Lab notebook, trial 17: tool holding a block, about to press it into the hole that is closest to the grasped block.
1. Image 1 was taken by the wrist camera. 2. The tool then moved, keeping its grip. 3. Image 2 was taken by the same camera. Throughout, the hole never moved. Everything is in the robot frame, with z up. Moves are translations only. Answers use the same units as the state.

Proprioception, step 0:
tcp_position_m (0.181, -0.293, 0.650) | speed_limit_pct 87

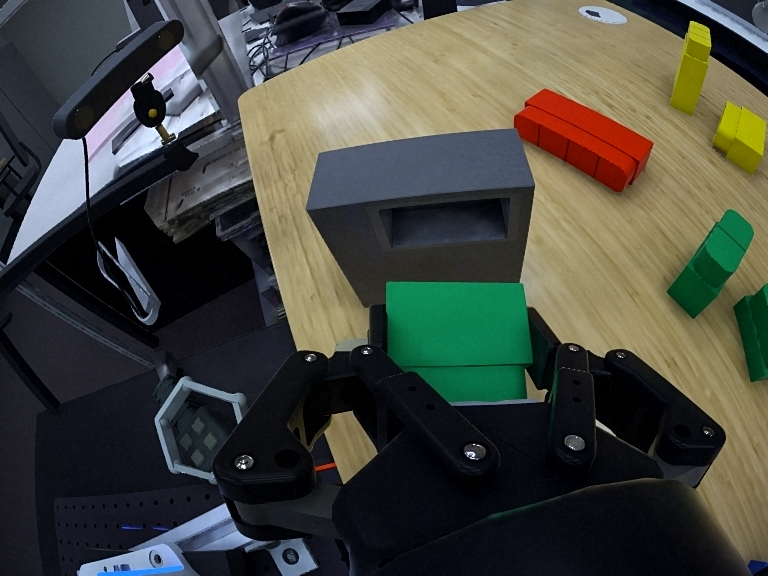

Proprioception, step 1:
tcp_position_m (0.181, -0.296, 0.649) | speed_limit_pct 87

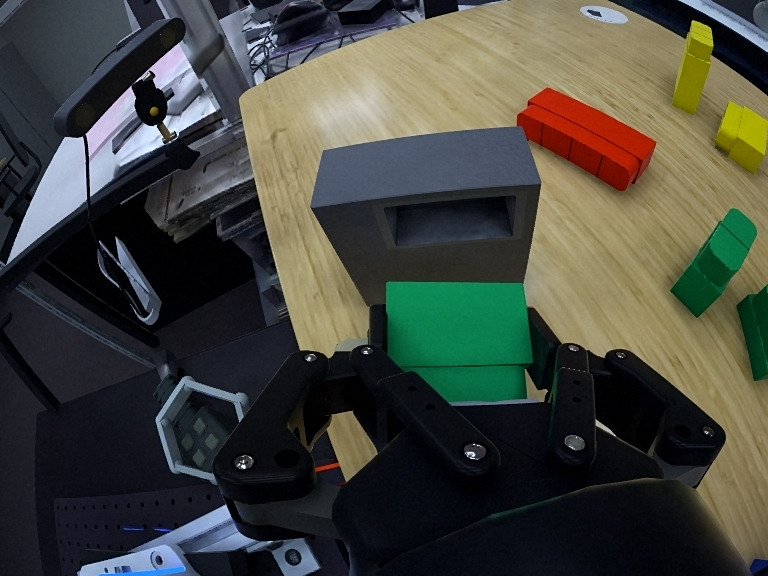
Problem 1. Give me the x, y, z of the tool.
(0.181, -0.296, 0.649)
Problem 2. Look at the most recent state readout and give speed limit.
87%
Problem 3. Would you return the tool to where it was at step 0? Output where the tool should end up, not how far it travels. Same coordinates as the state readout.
(0.181, -0.293, 0.650)
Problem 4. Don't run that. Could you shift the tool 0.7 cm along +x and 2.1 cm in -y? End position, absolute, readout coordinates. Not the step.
(0.188, -0.317, 0.649)
